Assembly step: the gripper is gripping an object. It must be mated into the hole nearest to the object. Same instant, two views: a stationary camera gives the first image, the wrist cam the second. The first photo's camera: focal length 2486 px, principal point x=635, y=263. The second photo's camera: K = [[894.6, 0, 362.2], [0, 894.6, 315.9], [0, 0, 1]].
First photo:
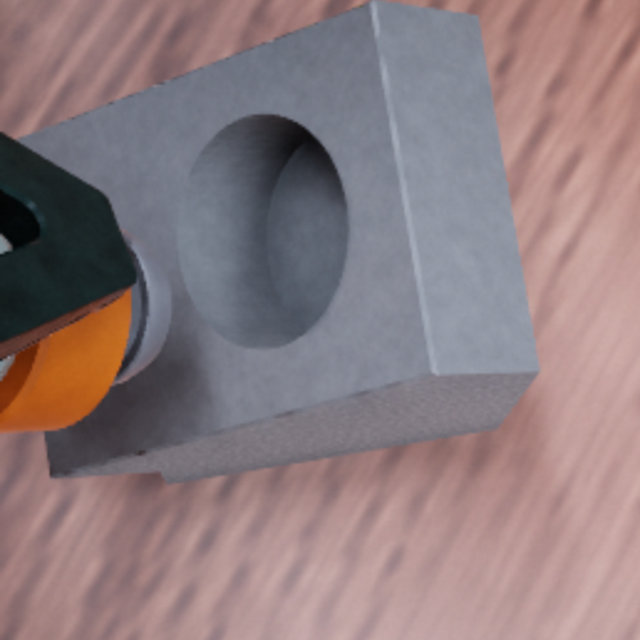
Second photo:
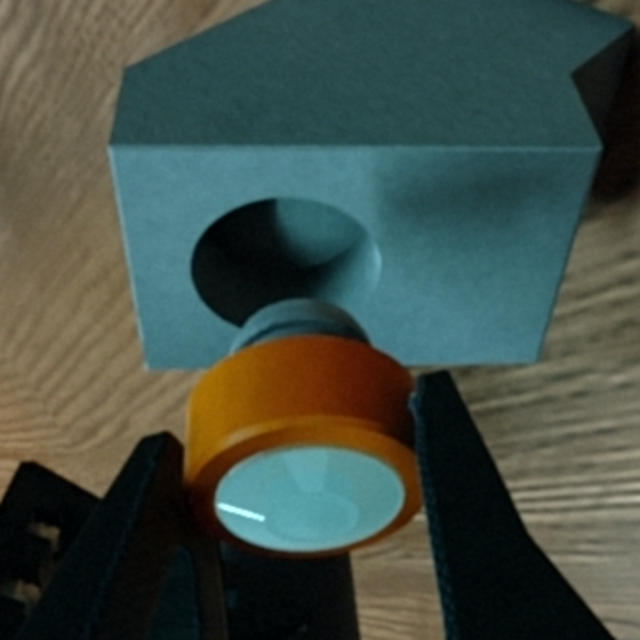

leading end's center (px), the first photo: x=125, y=305
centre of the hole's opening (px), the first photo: x=260, y=231
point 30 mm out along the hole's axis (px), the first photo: x=101, y=226
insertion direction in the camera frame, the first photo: [0.58, 0.01, 0.82]
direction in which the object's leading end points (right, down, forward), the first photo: [0.59, 0.02, 0.81]
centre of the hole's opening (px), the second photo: x=286, y=271
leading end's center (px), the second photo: x=301, y=340
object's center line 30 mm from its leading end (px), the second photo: x=311, y=518
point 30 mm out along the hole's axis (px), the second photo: x=290, y=405
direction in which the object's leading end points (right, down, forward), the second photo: [-0.09, -0.72, 0.69]
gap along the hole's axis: 26.1 mm
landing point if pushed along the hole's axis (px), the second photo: x=296, y=226
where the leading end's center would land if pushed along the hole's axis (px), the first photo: x=263, y=305
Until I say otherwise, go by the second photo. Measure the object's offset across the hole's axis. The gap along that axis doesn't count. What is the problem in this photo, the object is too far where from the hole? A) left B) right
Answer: B
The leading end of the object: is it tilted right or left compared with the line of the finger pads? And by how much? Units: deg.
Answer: 0 degrees
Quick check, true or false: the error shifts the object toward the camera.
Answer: True
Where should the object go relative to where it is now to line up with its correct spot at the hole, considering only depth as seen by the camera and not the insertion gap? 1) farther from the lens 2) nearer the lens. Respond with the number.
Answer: 1
